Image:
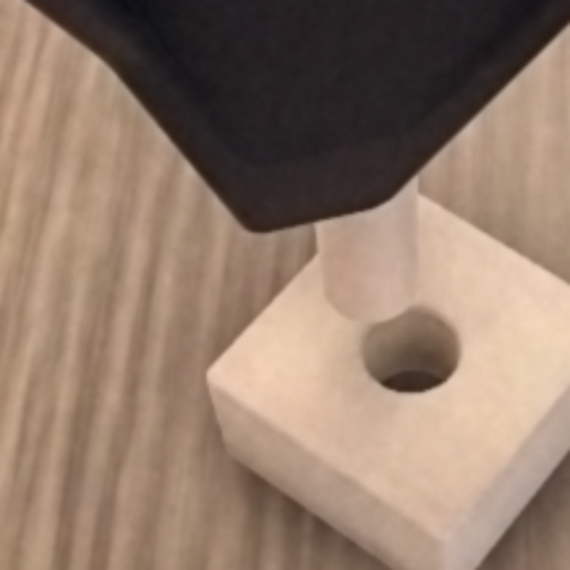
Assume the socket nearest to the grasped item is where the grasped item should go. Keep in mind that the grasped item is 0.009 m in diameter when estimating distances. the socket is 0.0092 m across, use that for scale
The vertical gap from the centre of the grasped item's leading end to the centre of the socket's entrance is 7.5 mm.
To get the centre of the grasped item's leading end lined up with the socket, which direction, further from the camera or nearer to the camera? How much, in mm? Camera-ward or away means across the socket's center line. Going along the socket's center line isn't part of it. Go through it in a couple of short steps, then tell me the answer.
Lower end at x=370, y=283, socket at x=410, y=346
Gap along the axis ≈ 7.5 mm
Pushed straight in, it lands at x=374, y=325
Its miss has a component of 23.1 px further from the camera
Scale that way ≈ 8.87 px/mm
Offset = 23.1 / 8.87 = 2.6 mm
Answer: Nearer, 2.6 mm
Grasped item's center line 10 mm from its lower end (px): x=366, y=221
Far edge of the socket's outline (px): x=407, y=304
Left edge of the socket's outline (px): x=360, y=349
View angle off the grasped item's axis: 33°
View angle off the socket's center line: 30°
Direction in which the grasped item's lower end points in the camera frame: [0.13, 0.56, 0.82]
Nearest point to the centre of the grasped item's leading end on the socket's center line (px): x=408, y=305
